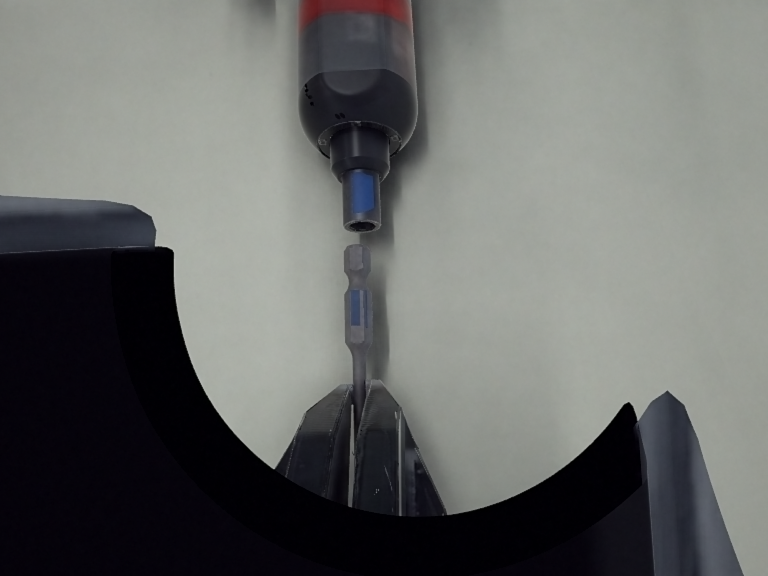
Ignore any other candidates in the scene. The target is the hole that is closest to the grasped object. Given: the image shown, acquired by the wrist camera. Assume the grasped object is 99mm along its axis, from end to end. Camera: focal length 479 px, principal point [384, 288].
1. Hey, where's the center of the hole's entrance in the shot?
[362, 226]
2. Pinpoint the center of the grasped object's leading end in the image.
[357, 246]
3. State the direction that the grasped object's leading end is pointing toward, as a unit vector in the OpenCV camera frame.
[-0.03, -0.98, 0.21]
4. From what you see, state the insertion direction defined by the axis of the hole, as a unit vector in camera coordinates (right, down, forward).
[-0.04, -0.97, 0.22]
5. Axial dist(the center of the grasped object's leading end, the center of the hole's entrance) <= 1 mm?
No
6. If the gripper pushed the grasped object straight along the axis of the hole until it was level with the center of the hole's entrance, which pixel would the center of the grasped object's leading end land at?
[356, 224]
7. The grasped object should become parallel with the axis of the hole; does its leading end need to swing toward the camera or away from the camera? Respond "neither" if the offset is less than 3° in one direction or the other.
neither
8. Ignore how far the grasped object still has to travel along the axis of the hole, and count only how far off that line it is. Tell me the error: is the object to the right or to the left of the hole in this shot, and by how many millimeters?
To the left, 1.6 millimeters
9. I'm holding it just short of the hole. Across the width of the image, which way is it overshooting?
To the left.
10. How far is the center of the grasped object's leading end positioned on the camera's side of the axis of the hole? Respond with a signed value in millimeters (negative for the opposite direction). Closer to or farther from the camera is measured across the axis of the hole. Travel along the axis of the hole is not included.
1.8
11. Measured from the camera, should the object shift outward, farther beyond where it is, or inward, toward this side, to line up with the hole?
Outward
